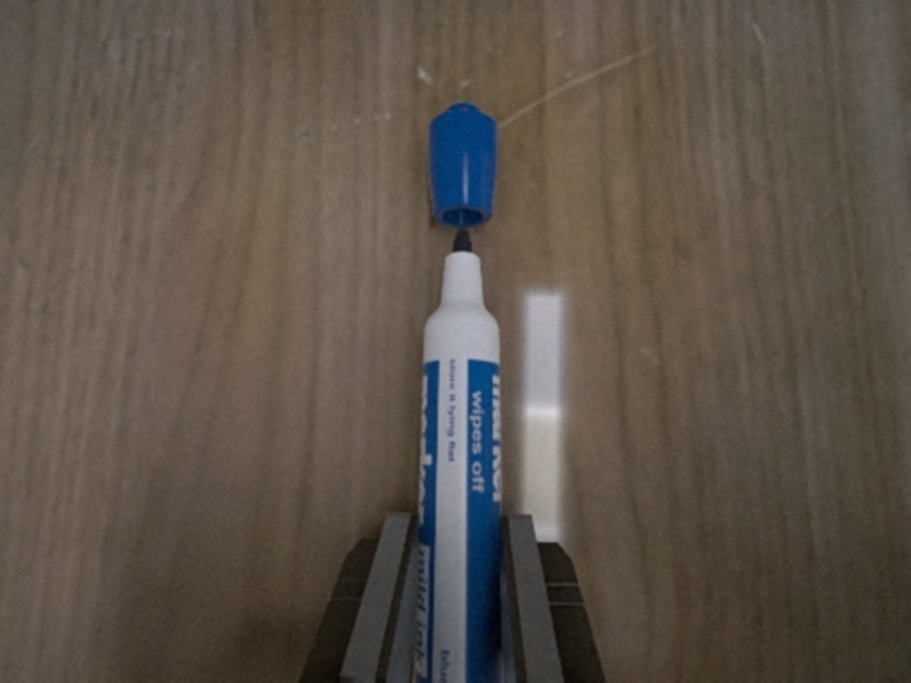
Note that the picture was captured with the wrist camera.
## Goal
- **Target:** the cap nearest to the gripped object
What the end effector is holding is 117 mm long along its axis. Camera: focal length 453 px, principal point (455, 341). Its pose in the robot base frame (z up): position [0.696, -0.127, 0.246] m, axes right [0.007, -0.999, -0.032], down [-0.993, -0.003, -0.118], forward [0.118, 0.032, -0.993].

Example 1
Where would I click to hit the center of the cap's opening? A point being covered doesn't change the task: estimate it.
(462, 217)
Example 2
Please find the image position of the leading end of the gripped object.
(460, 228)
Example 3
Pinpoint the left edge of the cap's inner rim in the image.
(441, 217)
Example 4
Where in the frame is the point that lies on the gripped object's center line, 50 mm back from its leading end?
(458, 425)
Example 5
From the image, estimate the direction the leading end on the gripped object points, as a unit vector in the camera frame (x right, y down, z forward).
[0.01, -0.97, 0.24]
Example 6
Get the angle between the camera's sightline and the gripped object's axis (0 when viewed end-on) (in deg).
62.2 degrees
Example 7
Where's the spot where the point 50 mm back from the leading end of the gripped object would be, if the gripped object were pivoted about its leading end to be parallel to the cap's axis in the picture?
(459, 425)
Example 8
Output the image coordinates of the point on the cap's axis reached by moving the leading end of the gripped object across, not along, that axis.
(462, 225)
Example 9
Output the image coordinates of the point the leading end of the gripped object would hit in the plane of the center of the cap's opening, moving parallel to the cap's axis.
(460, 220)
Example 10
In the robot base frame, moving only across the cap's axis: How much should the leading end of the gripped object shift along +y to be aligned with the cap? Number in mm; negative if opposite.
-1
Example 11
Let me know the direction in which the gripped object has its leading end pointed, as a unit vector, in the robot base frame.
[0.99, 0.00, -0.12]
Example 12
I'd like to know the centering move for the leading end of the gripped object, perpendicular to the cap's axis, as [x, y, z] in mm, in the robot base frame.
[0.0, -0.5, 1.8]
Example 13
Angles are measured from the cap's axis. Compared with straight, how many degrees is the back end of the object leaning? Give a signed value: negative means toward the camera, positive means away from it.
-7.0°
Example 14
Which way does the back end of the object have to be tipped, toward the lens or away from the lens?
Away from the lens
